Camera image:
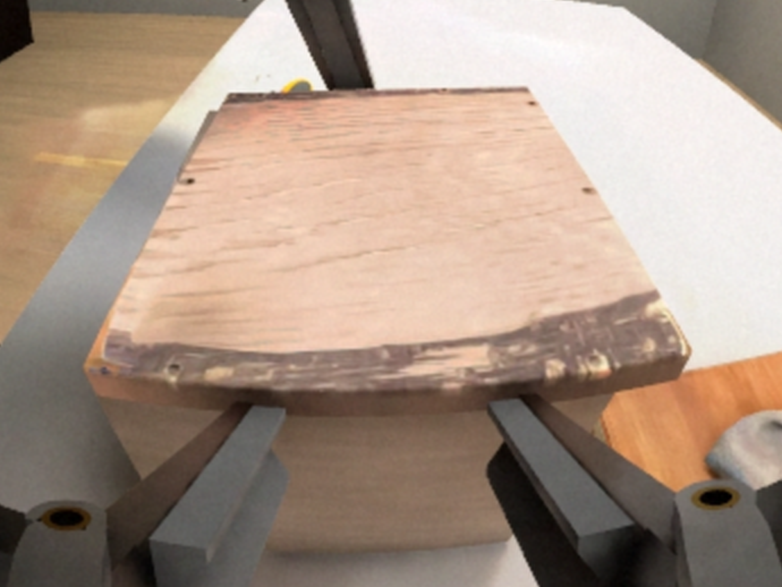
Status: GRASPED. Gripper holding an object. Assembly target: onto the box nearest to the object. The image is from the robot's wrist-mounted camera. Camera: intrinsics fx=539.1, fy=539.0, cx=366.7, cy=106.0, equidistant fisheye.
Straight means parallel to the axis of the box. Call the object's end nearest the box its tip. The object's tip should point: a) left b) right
a
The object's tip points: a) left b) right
b
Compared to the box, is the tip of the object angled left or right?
Right.
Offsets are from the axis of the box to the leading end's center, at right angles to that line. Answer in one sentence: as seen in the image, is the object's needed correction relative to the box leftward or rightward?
Its needed correction is leftward.
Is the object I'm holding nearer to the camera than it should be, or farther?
It's nearer than it should be.
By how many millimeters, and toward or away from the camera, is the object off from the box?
9.2 mm toward the camera.
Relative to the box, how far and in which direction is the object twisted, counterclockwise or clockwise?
It's twisted 2.3° clockwise.
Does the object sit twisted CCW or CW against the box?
It sits twisted 2.3° CW.
